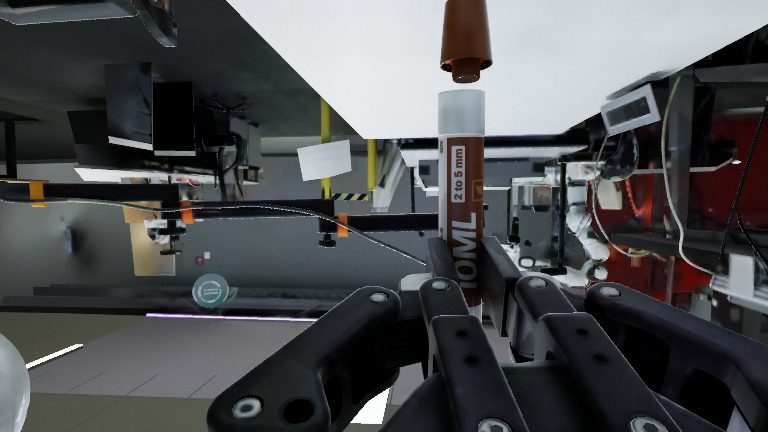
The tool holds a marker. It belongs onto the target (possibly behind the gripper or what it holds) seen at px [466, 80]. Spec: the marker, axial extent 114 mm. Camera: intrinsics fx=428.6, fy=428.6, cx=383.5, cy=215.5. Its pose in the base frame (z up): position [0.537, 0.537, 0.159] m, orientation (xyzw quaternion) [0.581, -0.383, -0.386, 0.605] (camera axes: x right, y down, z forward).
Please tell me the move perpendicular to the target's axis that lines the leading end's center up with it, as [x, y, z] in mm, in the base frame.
[5.7, 1.8, 0.0]

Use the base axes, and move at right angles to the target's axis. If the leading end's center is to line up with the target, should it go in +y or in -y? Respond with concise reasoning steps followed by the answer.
Move right ≈ 1.8 mm, along [0.57, -0.82, 0.00]
Move away from the camera ≈ -5.7 mm, along [-0.82, -0.57, 0.00]
y: 1.8 × -0.82 + -5.7 × -0.57 = 1.8 mm
So: +y

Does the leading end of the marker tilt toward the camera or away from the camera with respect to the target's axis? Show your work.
If it were straight, the marker would be seen about 76° from end-on
It's seen about 82° from end-on
Its tail end leans 82 - 76 = 6° away from the camera, so its leading end points toward the camera
So: Toward

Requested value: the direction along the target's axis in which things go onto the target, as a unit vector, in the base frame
[0.00, 0.00, -1.00]

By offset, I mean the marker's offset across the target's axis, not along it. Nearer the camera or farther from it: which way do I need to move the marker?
Nearer the camera.

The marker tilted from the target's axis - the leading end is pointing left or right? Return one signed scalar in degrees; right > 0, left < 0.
1

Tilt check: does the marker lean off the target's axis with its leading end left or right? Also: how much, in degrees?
Right, 1 deg

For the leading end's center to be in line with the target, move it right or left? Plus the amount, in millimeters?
Right, 1.8 mm

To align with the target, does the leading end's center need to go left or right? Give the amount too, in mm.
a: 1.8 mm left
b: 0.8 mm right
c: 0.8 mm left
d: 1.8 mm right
d

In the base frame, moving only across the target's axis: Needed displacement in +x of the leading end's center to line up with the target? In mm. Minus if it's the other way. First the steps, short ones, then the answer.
Move right ≈ 1.8 mm, along [0.57, -0.82, 0.00]
Move away from the camera ≈ -5.7 mm, along [-0.82, -0.57, 0.00]
x: 1.8 × 0.57 + -5.7 × -0.82 = 5.7 mm
So: 5.7
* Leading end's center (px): (461, 92)
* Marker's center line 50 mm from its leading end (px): (460, 223)
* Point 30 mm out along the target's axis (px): (466, 163)
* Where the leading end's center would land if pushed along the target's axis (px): (461, 85)
